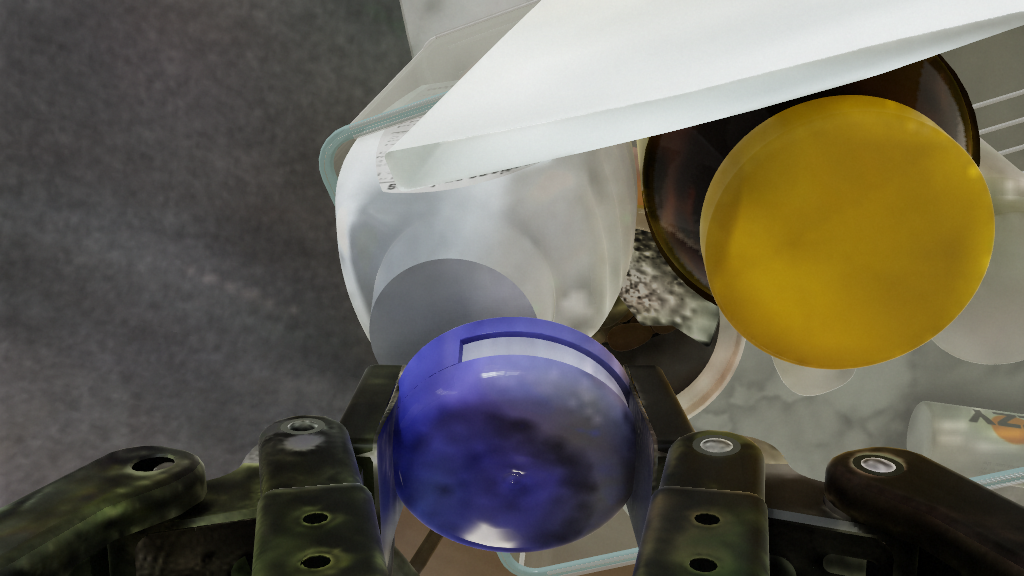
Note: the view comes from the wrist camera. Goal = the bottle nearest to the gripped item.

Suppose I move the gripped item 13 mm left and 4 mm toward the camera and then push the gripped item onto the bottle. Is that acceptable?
Not yet. Swing the gripped item's rear end 6 deg left and 9 deg toward the camera, pivoting on its leading end. Then make that move, and guide it straight on.
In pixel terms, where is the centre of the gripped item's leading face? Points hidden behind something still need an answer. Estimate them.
(514, 410)
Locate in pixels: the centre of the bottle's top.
(453, 337)
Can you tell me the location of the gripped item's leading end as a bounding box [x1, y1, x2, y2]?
[394, 315, 634, 493]
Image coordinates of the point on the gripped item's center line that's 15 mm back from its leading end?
(513, 477)
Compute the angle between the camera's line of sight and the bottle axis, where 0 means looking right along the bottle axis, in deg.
30 deg
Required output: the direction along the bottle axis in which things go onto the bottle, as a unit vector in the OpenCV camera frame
[0.09, -0.43, 0.90]
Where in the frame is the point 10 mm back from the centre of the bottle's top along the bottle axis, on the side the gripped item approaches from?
(445, 366)
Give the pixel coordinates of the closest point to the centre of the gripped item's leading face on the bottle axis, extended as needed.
(443, 372)
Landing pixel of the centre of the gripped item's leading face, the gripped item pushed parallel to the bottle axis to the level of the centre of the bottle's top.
(520, 374)
